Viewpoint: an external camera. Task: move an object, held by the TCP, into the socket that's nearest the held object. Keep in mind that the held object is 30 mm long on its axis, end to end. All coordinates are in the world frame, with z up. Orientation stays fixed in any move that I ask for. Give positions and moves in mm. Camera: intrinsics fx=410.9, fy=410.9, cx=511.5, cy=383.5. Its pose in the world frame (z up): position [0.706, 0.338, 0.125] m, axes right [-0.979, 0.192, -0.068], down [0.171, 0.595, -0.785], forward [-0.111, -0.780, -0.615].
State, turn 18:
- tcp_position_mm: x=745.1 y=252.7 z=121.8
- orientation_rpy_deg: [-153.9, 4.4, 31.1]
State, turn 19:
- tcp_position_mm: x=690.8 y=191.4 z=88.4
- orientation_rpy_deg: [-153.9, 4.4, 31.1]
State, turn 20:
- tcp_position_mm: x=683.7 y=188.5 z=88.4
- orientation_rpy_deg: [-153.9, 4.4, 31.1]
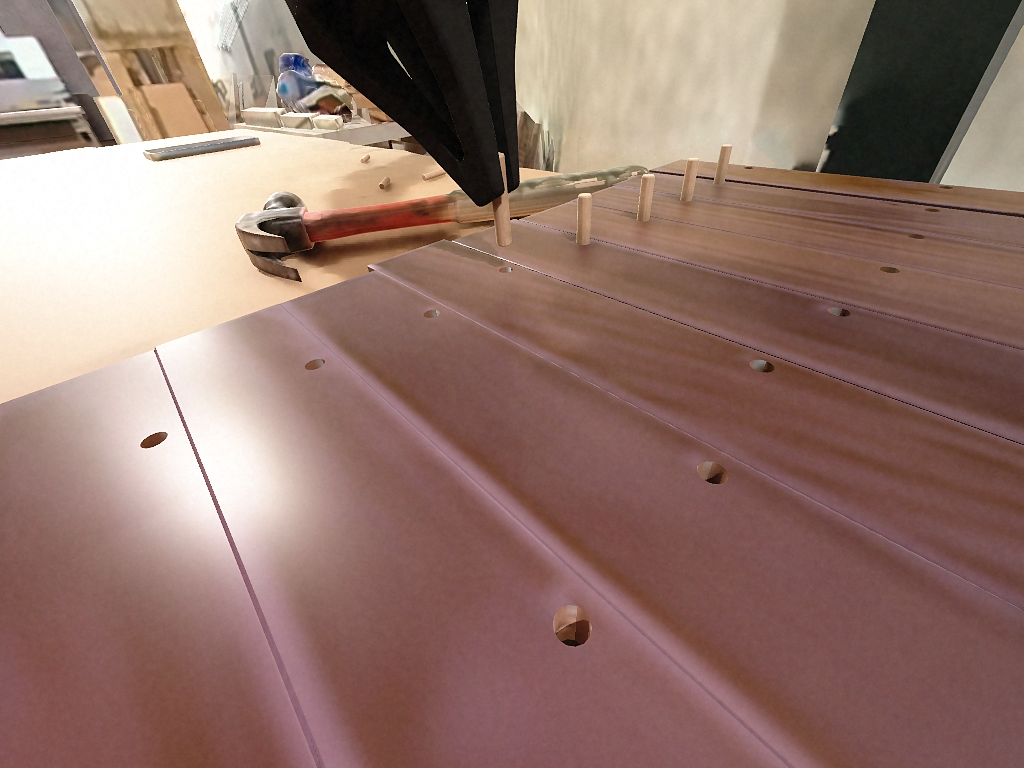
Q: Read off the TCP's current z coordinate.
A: 88.4 mm
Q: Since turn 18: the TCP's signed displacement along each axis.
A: x=-61.4 y=-64.2 z=-33.4
